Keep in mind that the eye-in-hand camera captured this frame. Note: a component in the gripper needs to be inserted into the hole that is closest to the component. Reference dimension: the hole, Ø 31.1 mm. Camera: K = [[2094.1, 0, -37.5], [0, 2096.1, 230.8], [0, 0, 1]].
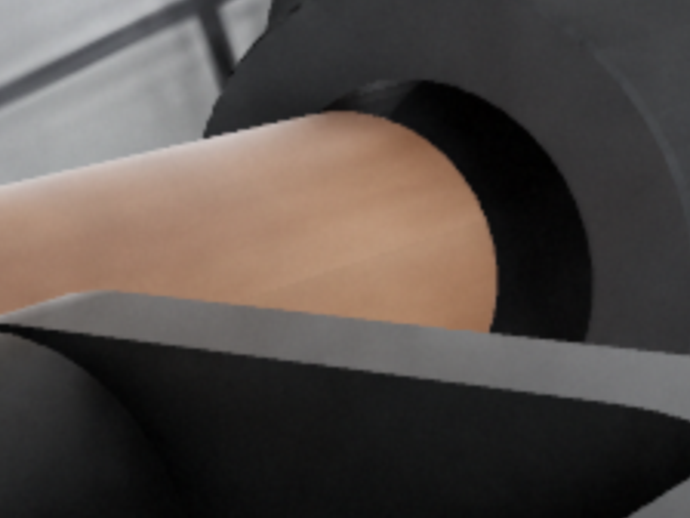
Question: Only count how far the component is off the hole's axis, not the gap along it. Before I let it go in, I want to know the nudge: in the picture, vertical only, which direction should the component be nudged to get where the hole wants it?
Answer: Down
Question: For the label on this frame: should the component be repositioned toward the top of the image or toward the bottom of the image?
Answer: Bottom
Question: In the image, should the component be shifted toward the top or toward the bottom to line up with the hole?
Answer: Toward the bottom
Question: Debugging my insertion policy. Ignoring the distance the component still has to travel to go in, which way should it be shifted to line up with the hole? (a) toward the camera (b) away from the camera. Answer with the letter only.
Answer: a
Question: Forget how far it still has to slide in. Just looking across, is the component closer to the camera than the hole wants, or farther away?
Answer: farther away
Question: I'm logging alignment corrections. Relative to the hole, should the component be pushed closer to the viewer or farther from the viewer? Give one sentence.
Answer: It should be pushed closer to the viewer.
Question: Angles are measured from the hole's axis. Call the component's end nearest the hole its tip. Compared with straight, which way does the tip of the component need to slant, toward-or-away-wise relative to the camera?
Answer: Toward the camera
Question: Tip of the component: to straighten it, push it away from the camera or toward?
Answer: Toward
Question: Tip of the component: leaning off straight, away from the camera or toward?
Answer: Away
